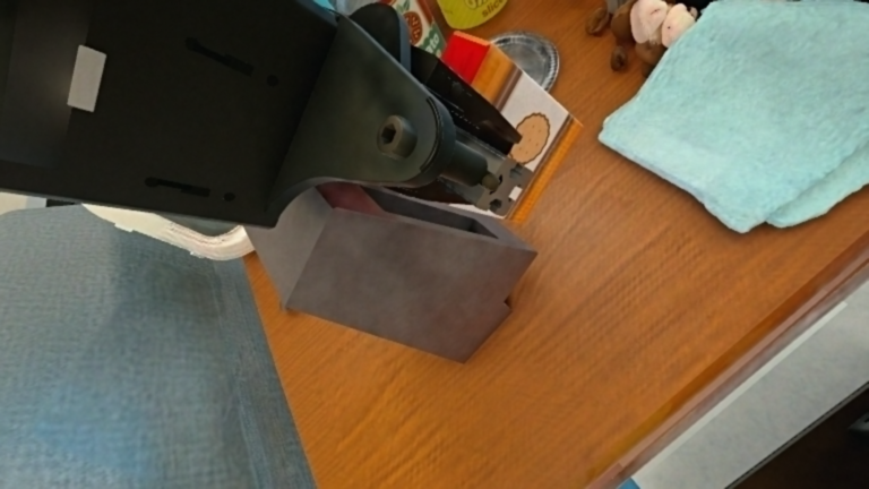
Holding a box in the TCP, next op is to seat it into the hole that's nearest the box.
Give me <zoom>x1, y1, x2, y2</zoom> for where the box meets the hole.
<zoom>290, 0, 570, 280</zoom>
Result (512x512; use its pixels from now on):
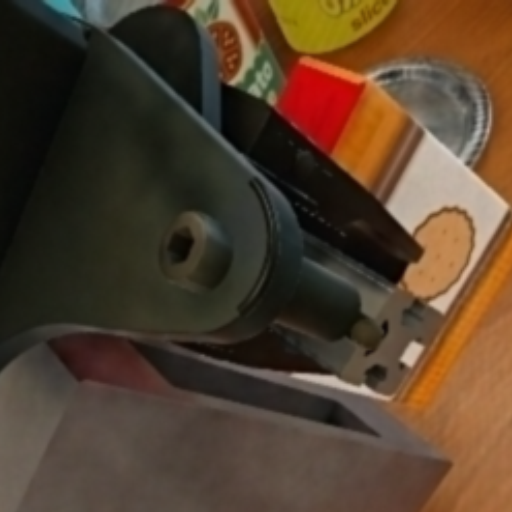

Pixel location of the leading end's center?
[318, 371]

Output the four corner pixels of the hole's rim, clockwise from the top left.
[124, 337], [338, 401], [383, 438], [172, 387]

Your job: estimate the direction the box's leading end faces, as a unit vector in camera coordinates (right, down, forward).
[-0.46, 0.83, 0.32]

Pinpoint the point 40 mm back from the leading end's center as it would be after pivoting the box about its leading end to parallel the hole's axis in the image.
[423, 199]

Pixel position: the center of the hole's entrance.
[273, 395]

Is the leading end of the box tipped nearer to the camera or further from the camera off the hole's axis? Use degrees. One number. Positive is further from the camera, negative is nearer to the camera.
1

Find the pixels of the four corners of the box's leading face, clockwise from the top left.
[172, 317], [378, 377], [425, 411], [224, 362]

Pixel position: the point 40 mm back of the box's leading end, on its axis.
[417, 195]

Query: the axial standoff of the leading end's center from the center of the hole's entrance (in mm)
10 mm

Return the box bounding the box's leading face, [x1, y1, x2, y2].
[172, 317, 425, 411]

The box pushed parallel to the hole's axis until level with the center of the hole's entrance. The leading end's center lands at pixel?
[295, 410]

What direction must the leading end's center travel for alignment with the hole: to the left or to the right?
Left

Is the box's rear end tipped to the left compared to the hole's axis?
Yes

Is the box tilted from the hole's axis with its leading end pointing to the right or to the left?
Right
